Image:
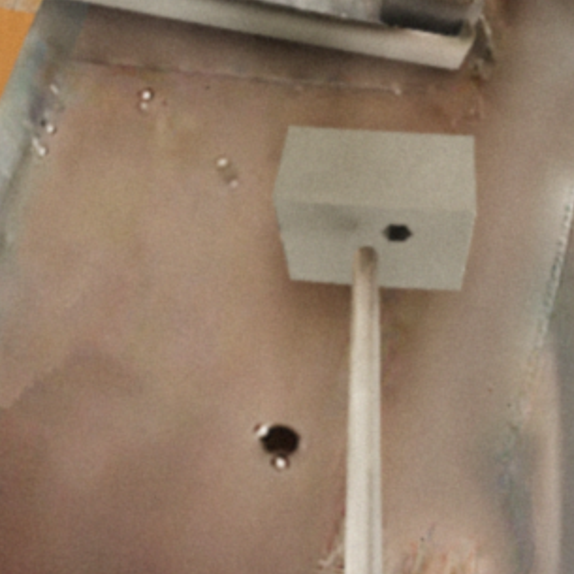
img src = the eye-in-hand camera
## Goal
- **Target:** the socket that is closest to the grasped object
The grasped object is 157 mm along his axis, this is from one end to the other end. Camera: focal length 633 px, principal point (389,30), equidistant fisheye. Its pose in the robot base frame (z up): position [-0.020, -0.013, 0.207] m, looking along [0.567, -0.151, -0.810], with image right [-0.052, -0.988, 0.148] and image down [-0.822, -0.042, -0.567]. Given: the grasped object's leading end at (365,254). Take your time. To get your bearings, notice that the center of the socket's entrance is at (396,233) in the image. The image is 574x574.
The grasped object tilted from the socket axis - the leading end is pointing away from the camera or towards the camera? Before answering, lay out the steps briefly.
If it were straight, the grasped object would be seen about 59° from end-on
It's seen about 47° from end-on
Its back end leans 59 - 47 = 12° towards the camera, so its leading end points away from the camera
Answer: Away
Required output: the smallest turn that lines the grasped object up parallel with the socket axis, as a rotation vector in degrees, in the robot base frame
[-3, -11, -3]
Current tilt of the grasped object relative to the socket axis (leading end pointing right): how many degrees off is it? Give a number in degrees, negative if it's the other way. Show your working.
Leading end at (365,254)
50 mm back along its center line: (363,463)
If it were straight, that would be at (342,477)
The difference has a component of 20.6 px right
At about 5.82 px/mm, that's 20.6 / 5.82 = 3.5 mm
Its back end leans asin(3.5 / 50) = 4° that way, so its leading end points left
Answer: -4
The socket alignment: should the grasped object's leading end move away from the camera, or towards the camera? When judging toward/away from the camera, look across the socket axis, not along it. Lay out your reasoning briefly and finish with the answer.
Leading end at (365,254), socket at (396,233)
Gap along the axis ≈ 8.6 mm
Pushed straight in, it lands at (369,223)
Its miss has a component of 7.8 px towards the camera
Scale that way ≈ 2.4 px/mm
Offset = 7.8 / 2.4 = 3.2 mm
Answer: Away
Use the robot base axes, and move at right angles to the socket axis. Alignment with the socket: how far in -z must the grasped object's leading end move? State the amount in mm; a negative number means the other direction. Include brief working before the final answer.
Move right ≈ 6.5 mm, along [-0.13, -0.98, 0.11]
Move away from the camera ≈ 3.2 mm, along [-0.29, -0.07, -0.95]
z: 6.5 × 0.11 + 3.2 × -0.95 = -2.3 mm
Answer: 2.3
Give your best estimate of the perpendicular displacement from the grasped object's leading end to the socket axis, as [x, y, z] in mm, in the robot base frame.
[-1.8, -6.6, -2.3]
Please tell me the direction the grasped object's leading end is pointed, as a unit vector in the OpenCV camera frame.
[-0.02, -0.45, 0.89]
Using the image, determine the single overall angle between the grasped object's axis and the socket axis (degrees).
12°
